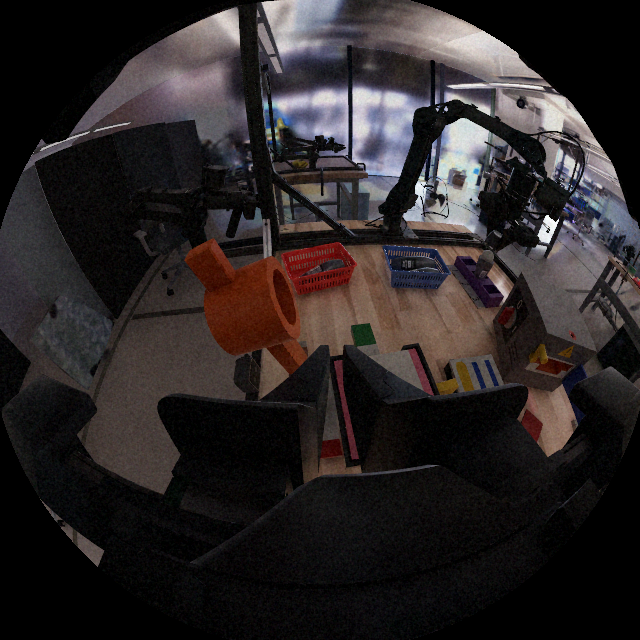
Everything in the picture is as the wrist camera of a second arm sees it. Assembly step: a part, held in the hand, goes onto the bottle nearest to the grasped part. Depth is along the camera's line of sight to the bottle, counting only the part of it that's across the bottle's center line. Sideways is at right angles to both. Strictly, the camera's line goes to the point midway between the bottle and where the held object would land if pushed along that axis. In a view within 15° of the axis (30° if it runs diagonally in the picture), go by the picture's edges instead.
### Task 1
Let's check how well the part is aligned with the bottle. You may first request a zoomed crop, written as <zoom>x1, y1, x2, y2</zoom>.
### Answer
<zoom>440, 190, 540, 290</zoom>
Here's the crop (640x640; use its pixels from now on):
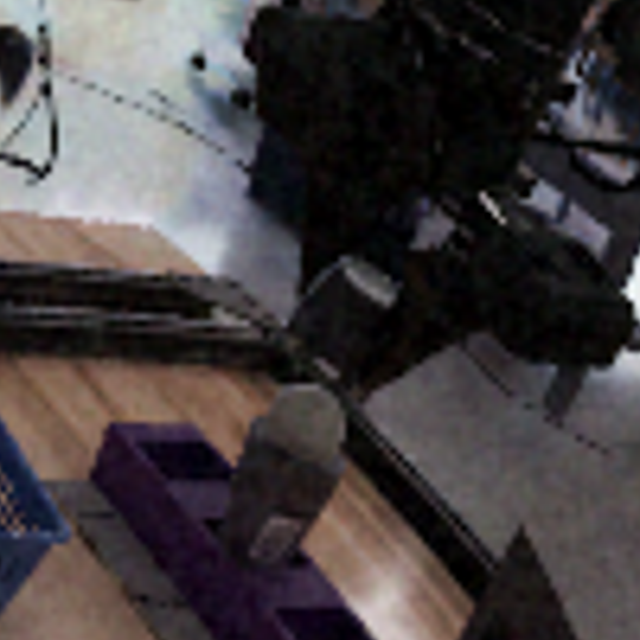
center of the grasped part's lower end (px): [339, 344]
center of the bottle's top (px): [320, 390]
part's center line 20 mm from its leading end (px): [360, 304]
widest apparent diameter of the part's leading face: 114 px
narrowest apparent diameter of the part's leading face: 46 px
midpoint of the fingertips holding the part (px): [342, 346]
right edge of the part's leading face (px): [386, 376]
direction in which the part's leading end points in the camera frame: [0.02, 0.55, 0.84]
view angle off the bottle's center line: 68.5°
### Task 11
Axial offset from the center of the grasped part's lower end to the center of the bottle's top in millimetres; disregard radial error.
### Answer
Unclear at this size: about 0 to 65 mm. A closer look would settle it.
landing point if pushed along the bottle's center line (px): [319, 393]
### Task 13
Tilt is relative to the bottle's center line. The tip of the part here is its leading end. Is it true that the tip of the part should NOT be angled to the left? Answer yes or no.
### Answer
yes
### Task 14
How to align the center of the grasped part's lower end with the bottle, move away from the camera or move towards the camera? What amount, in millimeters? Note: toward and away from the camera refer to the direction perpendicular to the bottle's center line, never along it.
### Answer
Hard to tell from this view: somewhere between 9 mm towards and 20 mm away. A closer look or another angle would help.
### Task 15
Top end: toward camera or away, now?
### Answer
toward
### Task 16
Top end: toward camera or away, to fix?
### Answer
away
